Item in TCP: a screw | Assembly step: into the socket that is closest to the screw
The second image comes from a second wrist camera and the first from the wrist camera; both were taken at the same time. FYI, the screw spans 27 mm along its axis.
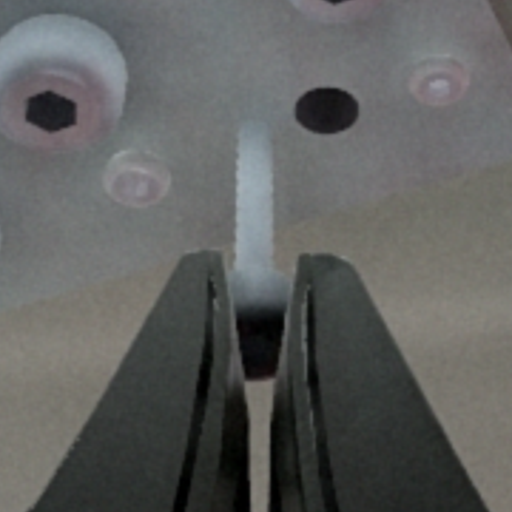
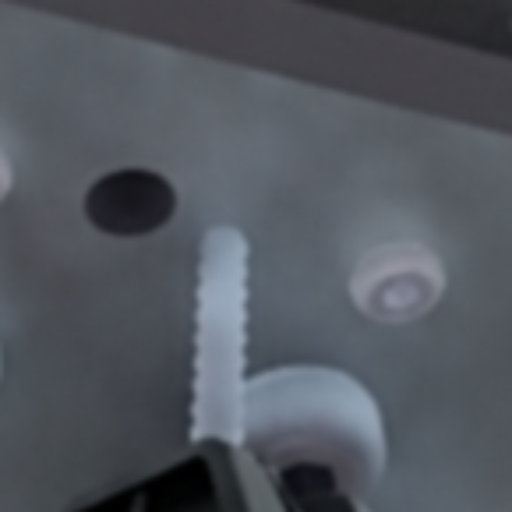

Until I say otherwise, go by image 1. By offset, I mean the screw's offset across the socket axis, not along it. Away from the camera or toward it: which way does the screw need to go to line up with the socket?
toward
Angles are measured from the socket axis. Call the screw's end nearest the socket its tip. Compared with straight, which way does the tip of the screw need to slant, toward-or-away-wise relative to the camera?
Toward the camera
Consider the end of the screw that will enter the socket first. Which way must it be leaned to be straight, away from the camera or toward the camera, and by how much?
Toward the camera, 9°
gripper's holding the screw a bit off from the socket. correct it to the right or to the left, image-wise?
to the right
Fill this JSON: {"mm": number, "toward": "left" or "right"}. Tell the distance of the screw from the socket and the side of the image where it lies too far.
{"mm": 6.9, "toward": "left"}
